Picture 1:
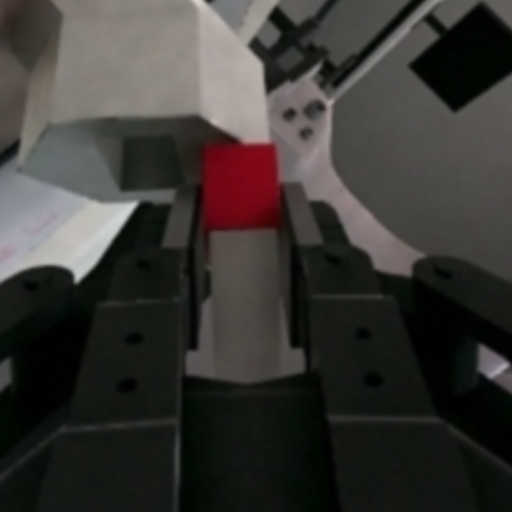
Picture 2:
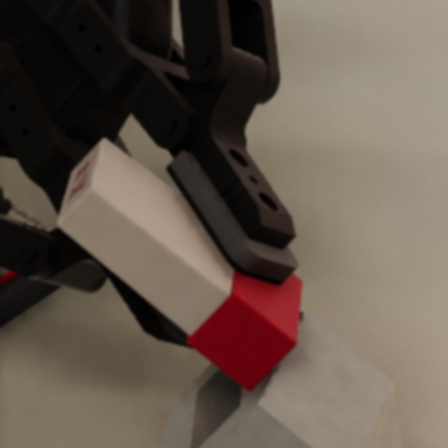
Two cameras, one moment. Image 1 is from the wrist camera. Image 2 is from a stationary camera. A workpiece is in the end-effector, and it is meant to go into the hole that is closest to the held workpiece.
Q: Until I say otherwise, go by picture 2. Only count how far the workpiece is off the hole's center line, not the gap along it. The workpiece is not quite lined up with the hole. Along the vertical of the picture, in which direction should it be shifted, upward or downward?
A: Downward

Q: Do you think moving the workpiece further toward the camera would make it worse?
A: Yes
